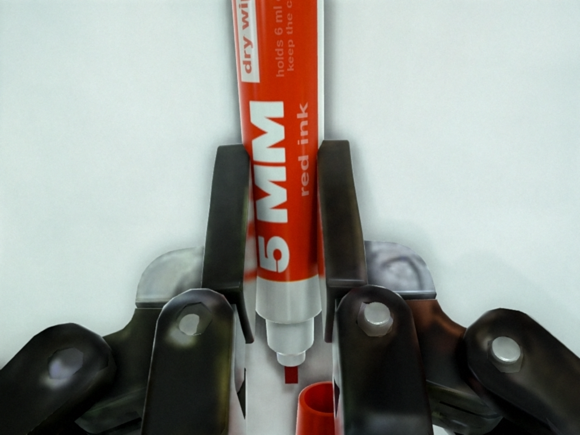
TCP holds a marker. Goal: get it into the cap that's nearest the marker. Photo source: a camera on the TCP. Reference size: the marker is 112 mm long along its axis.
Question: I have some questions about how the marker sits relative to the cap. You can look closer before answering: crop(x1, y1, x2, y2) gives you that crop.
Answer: crop(180, 245, 370, 435)
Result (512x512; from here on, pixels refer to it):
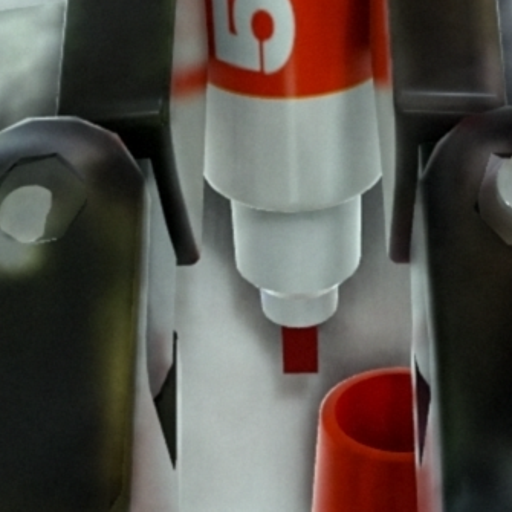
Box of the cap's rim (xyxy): [335, 374, 467, 452]
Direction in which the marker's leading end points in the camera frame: [0.03, 0.94, 0.34]
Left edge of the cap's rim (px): (334, 412)
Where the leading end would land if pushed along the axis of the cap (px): (302, 394)
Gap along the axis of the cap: 3 mm
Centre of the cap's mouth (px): (401, 411)
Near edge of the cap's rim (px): (404, 452)
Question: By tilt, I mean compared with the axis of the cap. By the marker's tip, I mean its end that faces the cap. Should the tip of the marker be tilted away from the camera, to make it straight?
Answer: No
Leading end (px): (301, 363)
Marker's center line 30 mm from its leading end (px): (290, 68)
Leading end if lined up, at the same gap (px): (400, 380)
